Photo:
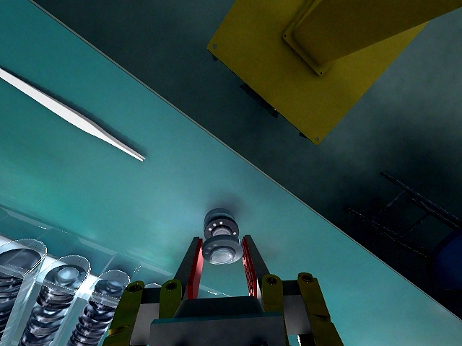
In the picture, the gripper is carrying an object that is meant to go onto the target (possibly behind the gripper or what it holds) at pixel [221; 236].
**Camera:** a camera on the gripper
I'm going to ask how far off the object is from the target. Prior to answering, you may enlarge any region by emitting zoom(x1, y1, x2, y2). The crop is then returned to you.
zoom(170, 200, 270, 300)
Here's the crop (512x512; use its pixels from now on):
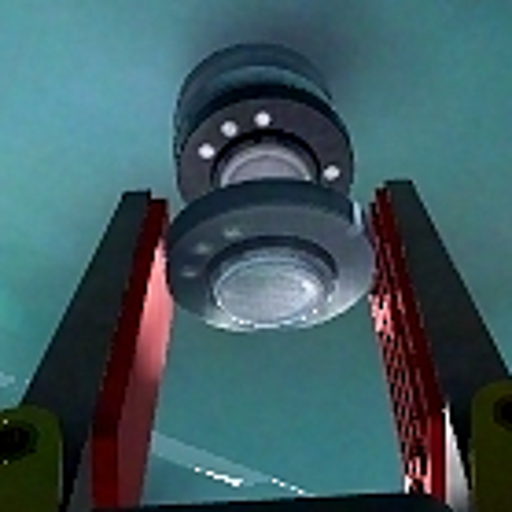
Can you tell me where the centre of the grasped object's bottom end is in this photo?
(269, 244)
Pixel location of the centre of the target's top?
(266, 188)
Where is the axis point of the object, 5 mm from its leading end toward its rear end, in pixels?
(270, 271)
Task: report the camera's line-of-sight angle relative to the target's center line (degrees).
38
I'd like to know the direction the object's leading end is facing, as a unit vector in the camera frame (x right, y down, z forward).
[-0.07, -0.54, 0.84]
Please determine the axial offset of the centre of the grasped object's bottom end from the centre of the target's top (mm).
23.3
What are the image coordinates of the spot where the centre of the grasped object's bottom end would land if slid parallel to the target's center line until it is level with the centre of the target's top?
(267, 159)
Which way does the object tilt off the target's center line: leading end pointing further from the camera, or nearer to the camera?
Nearer
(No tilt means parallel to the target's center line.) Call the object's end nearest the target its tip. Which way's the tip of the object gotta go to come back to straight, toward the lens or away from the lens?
Away
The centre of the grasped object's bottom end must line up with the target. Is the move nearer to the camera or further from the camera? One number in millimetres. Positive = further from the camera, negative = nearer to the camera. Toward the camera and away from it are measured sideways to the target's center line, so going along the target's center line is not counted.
6.8
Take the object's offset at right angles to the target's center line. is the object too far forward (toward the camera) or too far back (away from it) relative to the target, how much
too far forward, 6.8 mm
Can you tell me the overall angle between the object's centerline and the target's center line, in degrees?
14
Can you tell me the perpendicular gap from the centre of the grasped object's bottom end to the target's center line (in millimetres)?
6.8
